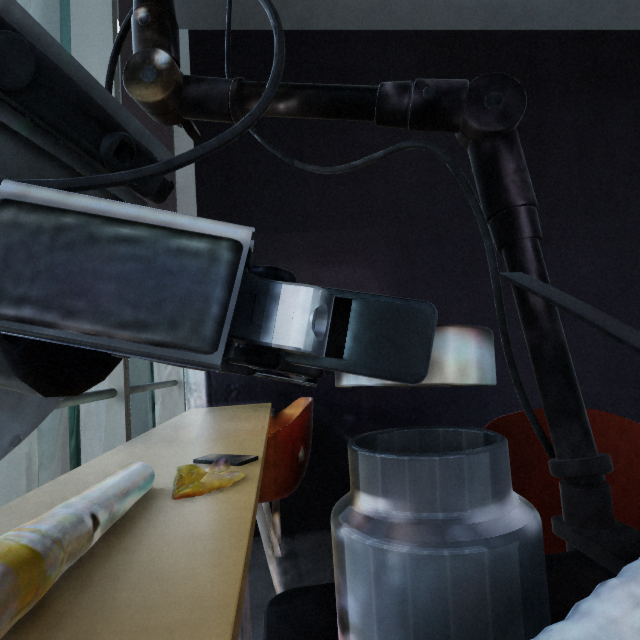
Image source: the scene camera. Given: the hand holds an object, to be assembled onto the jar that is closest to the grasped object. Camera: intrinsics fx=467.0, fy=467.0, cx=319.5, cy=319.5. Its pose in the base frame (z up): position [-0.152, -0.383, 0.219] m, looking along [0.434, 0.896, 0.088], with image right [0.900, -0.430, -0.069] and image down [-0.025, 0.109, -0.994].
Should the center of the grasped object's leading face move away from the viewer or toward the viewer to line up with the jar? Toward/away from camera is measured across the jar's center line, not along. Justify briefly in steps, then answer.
Lower end at (412, 386), jar at (423, 437)
Gap along the axis ≈ 15.0 mm
Pushed straight on, it lands at (416, 434)
Its miss has a component of 2.4 px away from the viewer
Scale that way ≈ 0.56 px/mm
Offset = 2.4 / 0.56 = 4.3 mm
=> Toward
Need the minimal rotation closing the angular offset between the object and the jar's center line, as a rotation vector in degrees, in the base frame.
[2, -5, 0]
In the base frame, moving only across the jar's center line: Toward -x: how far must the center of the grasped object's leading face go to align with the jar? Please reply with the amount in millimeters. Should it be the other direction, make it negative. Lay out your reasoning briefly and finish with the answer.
Move to the right ≈ 2.0 mm, along [0.80, -0.60, 0.00]
Move away from the viewer ≈ -4.3 mm, along [0.60, 0.80, 0.00]
x: 2.0 × 0.8 + -4.3 × 0.6 = -1.0 mm
=> 1.0
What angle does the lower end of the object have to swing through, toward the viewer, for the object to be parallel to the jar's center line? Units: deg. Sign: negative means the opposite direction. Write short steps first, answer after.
If it were straight, the object would be seen about 86° from end-on
It's seen about 91° from end-on
Its tail end leans 91 - 86 = 5° away from the viewer, so its lower end points toward the viewer
=> -5
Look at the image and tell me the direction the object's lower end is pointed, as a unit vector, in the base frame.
[-0.08, -0.04, -1.00]
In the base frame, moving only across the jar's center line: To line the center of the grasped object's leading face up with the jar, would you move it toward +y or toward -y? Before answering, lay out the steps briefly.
Move to the right ≈ 2.0 mm, along [0.80, -0.60, 0.00]
Move away from the viewer ≈ -4.3 mm, along [0.60, 0.80, 0.00]
y: 2.0 × -0.6 + -4.3 × 0.8 = -4.6 mm
=> -y
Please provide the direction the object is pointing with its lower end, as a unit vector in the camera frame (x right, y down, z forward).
[0.01, 0.99, -0.16]
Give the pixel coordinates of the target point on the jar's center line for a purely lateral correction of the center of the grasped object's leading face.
(419, 387)
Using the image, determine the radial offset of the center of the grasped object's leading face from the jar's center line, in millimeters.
4.7 mm
